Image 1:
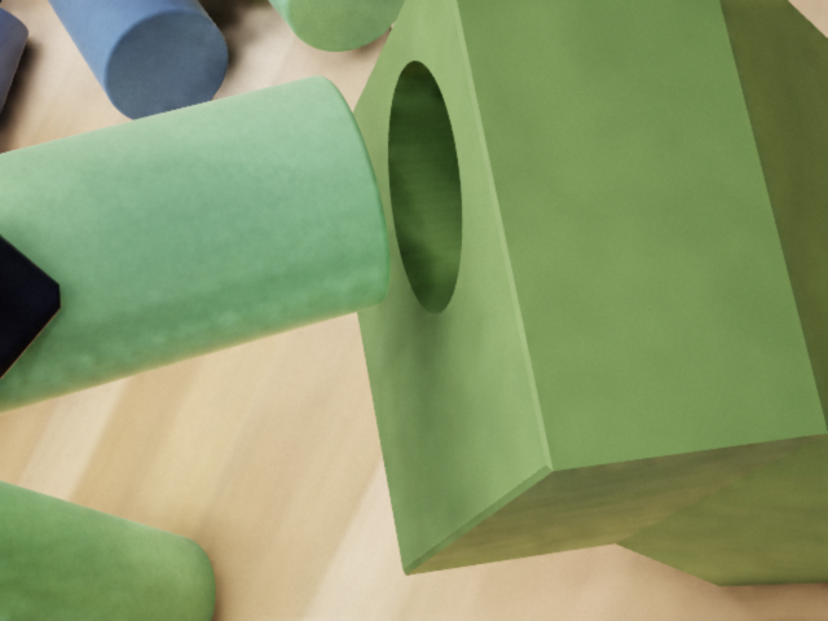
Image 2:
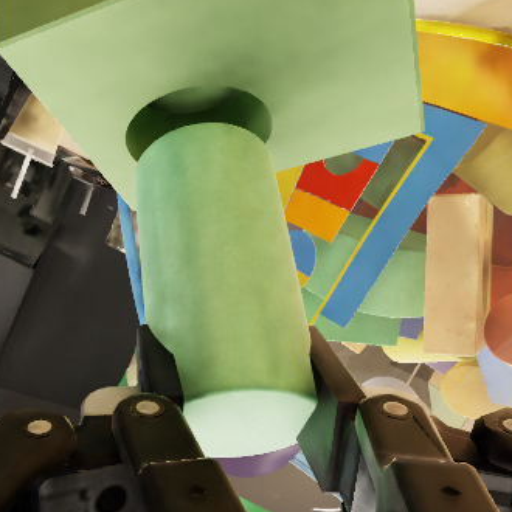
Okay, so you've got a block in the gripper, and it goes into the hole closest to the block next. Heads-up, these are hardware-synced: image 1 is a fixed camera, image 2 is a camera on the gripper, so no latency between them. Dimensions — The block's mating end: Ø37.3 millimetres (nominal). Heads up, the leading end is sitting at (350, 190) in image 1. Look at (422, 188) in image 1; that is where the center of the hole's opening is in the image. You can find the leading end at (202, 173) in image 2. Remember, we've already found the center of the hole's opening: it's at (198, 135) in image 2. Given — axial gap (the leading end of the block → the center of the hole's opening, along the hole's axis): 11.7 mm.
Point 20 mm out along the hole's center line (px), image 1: (299, 199)
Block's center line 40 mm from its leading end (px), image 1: (101, 255)
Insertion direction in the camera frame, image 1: [0.96, -0.10, 0.27]
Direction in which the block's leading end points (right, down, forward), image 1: [0.93, -0.26, 0.26]
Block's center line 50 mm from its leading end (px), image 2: (223, 333)
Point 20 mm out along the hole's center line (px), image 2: (205, 198)
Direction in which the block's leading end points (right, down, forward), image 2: [-0.03, -0.85, 0.53]
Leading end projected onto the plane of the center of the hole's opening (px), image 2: (198, 137)
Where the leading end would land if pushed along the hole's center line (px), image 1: (422, 184)
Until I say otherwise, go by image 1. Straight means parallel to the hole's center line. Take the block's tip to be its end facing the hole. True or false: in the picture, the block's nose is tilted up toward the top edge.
True
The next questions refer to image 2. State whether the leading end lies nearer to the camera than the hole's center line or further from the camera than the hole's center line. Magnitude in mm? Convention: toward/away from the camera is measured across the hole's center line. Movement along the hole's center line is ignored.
Further, 0.7 mm
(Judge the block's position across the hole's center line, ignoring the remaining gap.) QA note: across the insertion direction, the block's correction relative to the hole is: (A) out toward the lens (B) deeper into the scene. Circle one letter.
A
